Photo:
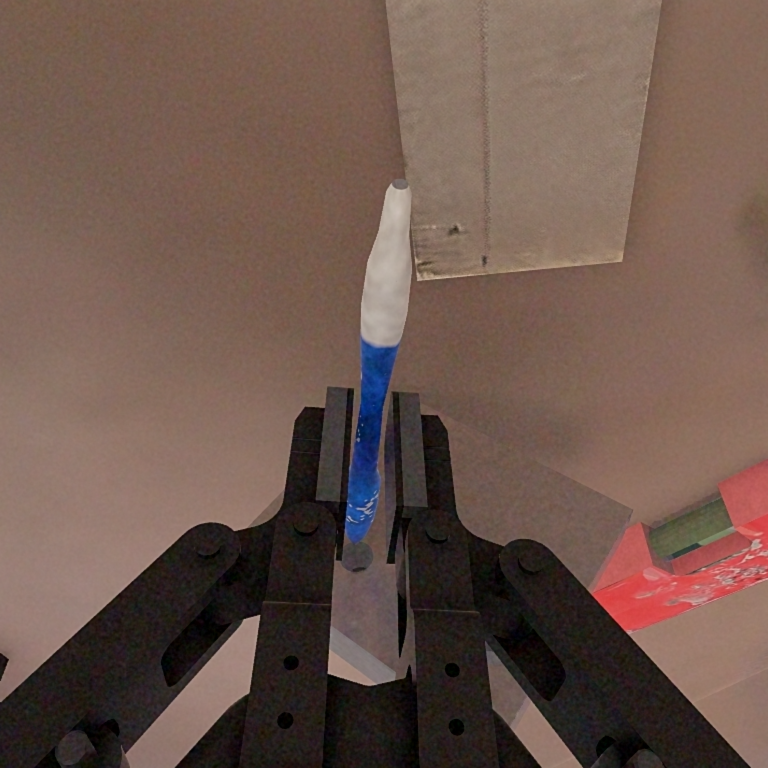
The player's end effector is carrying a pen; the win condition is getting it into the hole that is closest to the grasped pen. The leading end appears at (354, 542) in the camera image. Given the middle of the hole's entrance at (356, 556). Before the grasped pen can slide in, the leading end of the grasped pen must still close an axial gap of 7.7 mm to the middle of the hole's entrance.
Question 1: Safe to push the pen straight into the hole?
Not yet. Swing the pen's back end 7° left and 9° to the far side, pivoting on its leading end. Then guide it straight in.
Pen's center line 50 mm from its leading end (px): (363, 472)
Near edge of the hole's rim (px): (358, 571)
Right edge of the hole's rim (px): (373, 553)
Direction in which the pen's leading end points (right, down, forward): [-0.09, 0.59, 0.81]
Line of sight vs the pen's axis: 23°
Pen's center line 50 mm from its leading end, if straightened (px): (340, 453)
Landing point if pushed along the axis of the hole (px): (356, 554)
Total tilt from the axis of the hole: 11°
